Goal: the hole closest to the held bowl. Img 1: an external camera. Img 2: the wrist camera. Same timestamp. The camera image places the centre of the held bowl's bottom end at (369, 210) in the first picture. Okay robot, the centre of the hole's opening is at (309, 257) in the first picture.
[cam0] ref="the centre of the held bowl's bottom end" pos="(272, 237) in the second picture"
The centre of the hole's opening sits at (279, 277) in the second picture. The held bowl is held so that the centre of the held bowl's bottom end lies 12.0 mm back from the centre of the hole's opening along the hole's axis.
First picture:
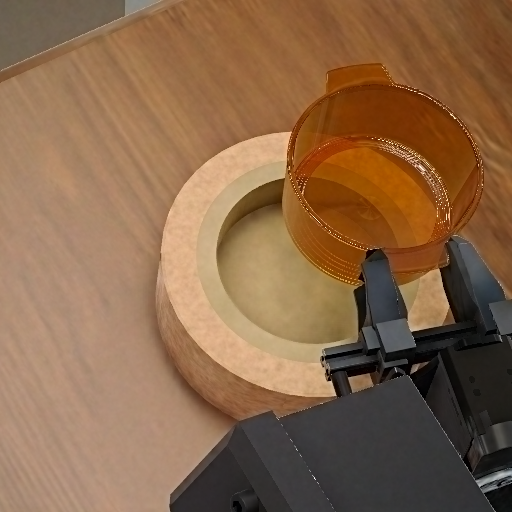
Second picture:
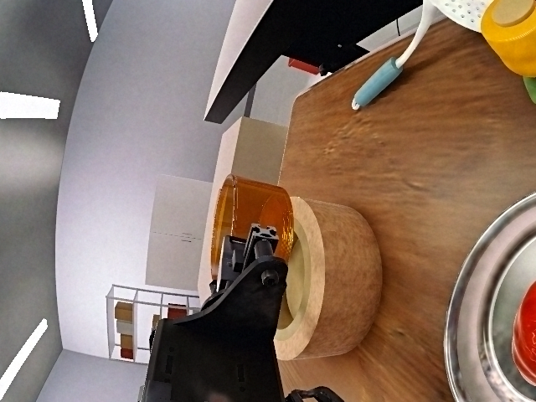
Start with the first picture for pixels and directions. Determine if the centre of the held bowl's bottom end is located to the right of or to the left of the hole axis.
right
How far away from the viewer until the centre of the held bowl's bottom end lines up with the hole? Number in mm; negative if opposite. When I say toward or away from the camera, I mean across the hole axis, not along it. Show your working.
The first picture: leading end at (369, 210), hole at (309, 257)
The second picture: leading end at (272, 237), hole at (279, 277)
Let g be the gap along the axis, d the offset away from the first picture's camera, and s the offset to the right in the first picture
s ≈ 17.7 mm
In the first picture it looks 28.6 mm out along the axis: 0.47 g + 0.88 d - 0.03 s = 28.6
In the second picture it looks 7.7 mm out along the axis: 0.92 g + 0.12 d - 0.37 s = 7.7
Solving: g = 12.0 mm, d = 26.7 mm
So: -26.7
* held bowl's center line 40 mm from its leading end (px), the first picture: (386, 164)
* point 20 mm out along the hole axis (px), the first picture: (316, 237)
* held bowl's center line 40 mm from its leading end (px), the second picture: (220, 230)
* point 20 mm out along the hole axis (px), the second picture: (255, 276)
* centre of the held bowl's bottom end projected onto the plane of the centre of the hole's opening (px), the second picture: (286, 238)
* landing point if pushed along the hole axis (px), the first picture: (364, 222)
